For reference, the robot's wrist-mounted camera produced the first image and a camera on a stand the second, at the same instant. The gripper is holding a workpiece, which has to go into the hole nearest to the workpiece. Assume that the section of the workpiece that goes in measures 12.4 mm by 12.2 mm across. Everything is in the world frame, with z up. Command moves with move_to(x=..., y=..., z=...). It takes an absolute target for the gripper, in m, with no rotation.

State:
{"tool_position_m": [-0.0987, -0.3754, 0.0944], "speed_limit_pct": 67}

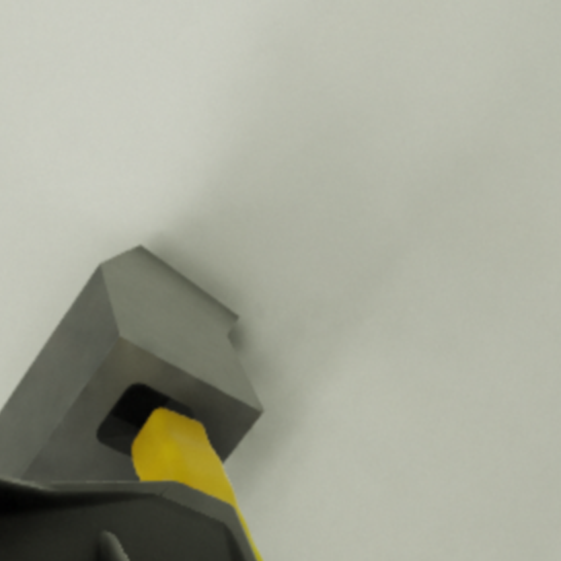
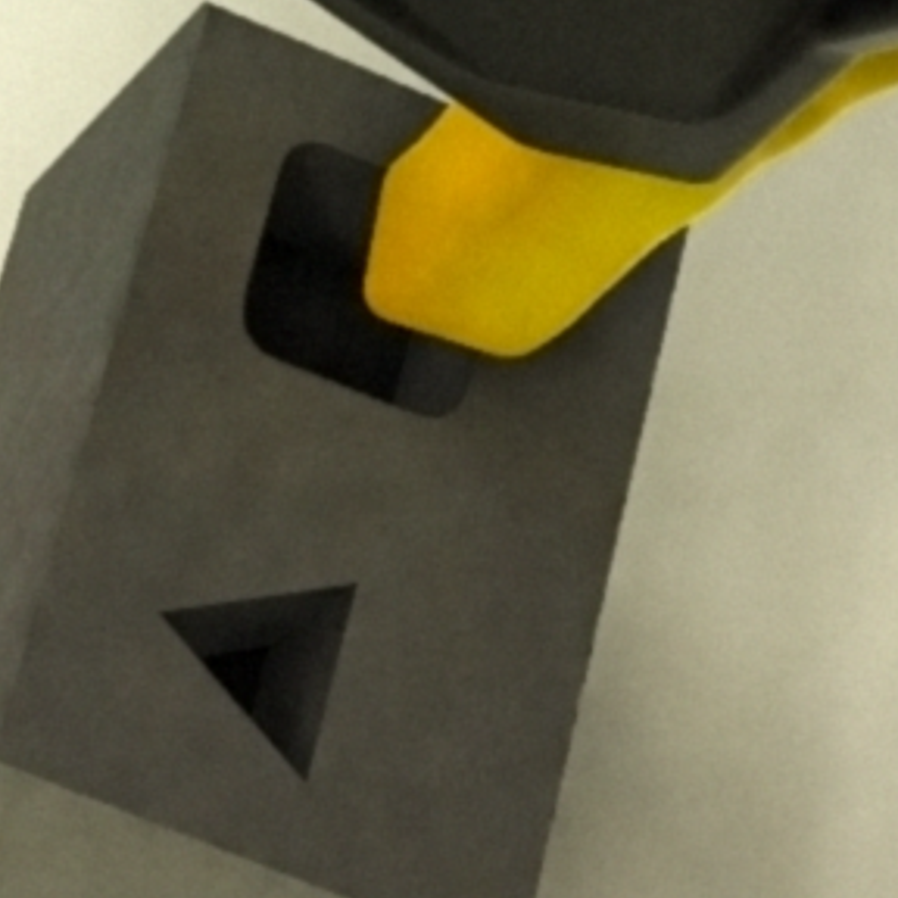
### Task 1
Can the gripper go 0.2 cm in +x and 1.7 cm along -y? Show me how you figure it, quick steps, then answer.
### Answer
Now at [-0.0987, -0.3754, 0.0944]
Move by [0.0020, -0.0170, 0.0000]
x: -0.0987 + 0.0020 = -0.0967
y: -0.3754 - 0.0170 = -0.3924
z: 0.0944 + 0.0000 = 0.0944
=> move_to(x=-0.0967, y=-0.3924, z=0.0944)
